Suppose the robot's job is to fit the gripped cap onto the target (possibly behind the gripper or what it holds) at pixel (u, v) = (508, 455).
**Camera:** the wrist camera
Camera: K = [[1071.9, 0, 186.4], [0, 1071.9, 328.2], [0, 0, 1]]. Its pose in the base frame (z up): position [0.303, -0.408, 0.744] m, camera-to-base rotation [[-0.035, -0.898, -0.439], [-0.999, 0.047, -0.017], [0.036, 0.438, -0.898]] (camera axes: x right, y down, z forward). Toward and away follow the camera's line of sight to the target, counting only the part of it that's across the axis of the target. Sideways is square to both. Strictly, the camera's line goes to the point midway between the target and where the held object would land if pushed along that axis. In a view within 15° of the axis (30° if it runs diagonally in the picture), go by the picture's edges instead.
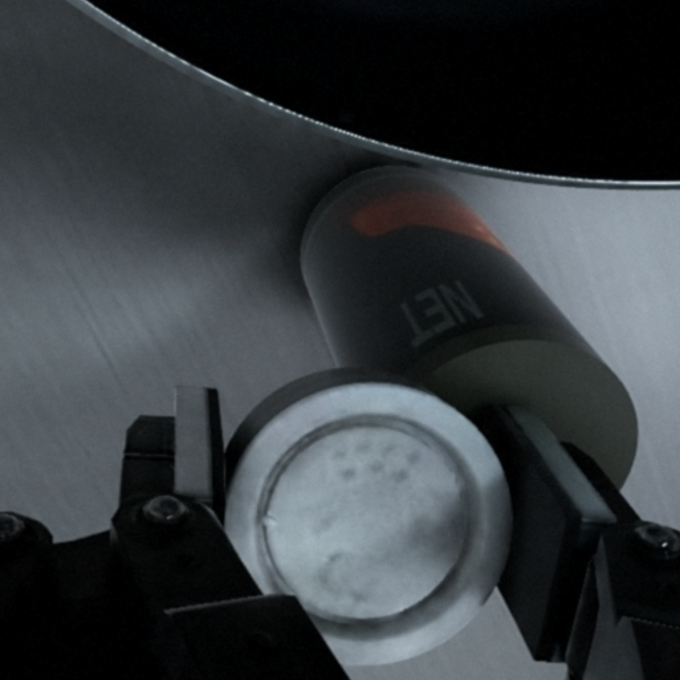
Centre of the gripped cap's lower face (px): [349, 500]
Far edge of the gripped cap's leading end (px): [405, 615]
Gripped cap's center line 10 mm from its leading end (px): [363, 522]
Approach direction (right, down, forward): [-0.04, -0.44, 0.90]
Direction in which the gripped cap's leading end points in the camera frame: [-0.05, -0.14, 0.99]
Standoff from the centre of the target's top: 8 mm
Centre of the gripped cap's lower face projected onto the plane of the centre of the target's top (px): [340, 470]
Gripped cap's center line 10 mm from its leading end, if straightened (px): [361, 541]

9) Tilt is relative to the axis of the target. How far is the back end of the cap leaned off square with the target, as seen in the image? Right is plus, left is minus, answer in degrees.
7.9°

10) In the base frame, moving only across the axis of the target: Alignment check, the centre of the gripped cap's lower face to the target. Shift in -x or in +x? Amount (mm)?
+x, 1 mm

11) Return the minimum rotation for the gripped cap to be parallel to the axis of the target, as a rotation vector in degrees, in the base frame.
[-1, -18, 0]

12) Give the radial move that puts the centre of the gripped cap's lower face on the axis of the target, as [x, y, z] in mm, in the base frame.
[1.3, -26.3, 0.0]

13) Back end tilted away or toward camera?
toward

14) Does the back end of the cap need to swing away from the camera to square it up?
Yes

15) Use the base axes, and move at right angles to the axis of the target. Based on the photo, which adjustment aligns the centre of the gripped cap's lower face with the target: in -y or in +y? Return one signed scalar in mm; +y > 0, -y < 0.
-26
